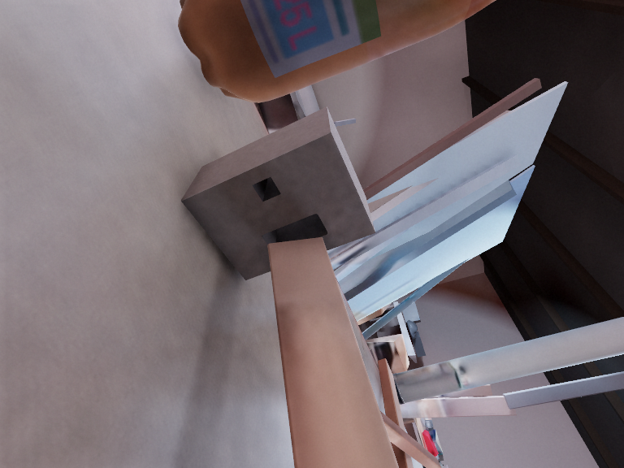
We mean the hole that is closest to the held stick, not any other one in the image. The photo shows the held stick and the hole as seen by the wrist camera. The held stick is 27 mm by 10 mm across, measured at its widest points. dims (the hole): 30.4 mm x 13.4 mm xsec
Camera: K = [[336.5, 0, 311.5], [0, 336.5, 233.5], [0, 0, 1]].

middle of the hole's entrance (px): [294, 234]
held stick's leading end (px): [295, 248]
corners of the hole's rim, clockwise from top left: [260, 235], [317, 213], [328, 233], [274, 254]
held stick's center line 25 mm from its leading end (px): [304, 285]
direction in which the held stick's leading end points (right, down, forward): [-0.18, -0.60, 0.78]
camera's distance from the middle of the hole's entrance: 16.6 cm
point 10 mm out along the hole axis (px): [294, 247]
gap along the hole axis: 4.3 mm
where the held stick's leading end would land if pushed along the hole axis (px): [296, 242]
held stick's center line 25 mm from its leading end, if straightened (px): [294, 284]

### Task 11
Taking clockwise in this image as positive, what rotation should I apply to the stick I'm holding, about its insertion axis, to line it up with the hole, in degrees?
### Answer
-24°

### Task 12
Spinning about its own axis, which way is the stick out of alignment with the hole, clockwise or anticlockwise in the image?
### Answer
It's out clockwise.

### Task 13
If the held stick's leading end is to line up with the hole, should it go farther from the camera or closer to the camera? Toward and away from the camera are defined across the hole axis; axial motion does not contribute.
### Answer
closer

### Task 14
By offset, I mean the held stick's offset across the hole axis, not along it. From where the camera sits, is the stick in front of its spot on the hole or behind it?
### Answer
behind

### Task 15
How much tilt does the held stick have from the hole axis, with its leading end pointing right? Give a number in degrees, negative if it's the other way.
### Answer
-10

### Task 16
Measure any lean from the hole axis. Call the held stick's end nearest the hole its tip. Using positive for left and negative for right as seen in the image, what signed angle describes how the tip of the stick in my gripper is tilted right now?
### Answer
10°

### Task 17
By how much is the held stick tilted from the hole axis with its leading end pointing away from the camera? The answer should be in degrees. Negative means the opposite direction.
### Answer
-1
